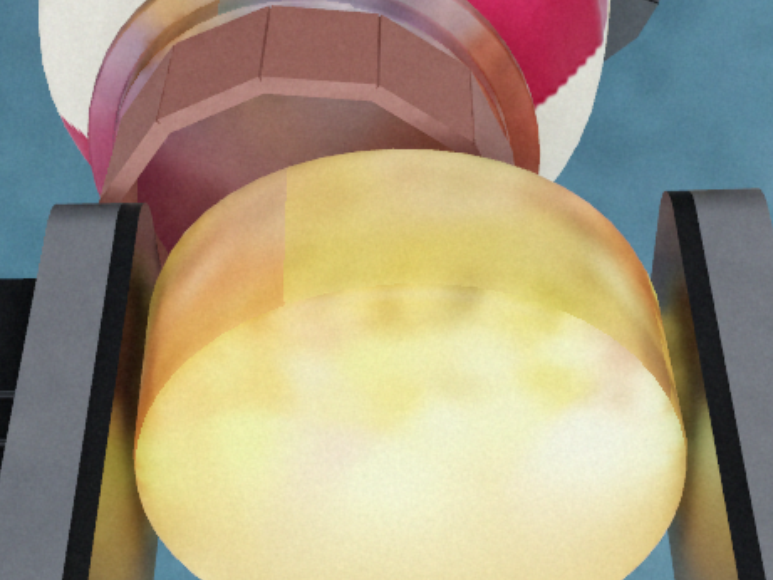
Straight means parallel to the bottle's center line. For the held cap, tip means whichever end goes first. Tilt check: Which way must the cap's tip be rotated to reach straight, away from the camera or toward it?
The tip must be rotated 7.1° away from the camera.

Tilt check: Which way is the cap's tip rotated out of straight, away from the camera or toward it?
The tip is rotated 7.1° toward the camera.

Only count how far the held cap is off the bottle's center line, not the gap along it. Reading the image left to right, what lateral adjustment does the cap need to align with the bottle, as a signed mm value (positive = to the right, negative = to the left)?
-7.3 mm

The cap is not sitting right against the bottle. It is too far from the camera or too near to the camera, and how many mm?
Too far from the camera, by 3.1 mm.

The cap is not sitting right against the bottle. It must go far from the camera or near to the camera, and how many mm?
Near to the camera, by 3.1 mm.
